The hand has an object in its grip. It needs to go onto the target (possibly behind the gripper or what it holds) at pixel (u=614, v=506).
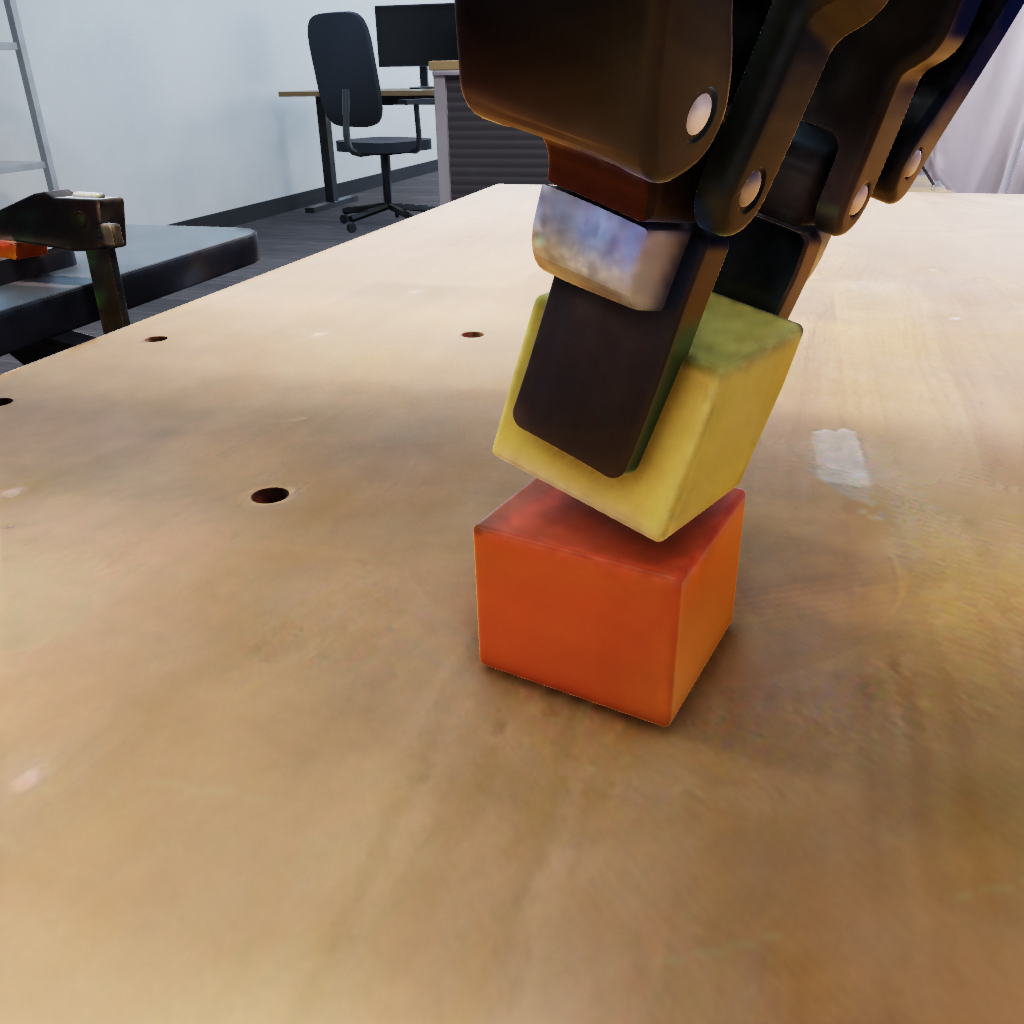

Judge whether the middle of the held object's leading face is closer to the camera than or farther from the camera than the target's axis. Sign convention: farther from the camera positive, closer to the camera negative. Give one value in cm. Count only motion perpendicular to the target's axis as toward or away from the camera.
0.04
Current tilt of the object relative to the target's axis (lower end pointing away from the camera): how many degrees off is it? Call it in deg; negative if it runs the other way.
4
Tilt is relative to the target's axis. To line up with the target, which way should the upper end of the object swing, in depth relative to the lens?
Away from the lens
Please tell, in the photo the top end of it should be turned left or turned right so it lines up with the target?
left
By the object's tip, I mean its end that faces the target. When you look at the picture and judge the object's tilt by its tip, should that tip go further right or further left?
The tip should go further right.
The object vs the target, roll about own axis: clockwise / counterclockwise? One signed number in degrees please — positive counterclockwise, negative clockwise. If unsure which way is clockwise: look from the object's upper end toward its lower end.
-9
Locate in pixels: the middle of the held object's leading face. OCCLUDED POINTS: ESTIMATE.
x=618, y=471
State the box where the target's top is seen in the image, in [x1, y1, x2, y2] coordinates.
[467, 450, 750, 581]
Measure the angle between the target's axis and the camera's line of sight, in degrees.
64 degrees
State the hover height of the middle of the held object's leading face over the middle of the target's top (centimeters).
0.64 cm
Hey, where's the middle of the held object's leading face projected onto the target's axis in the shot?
x=616, y=472
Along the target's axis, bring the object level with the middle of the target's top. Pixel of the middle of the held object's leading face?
x=616, y=505
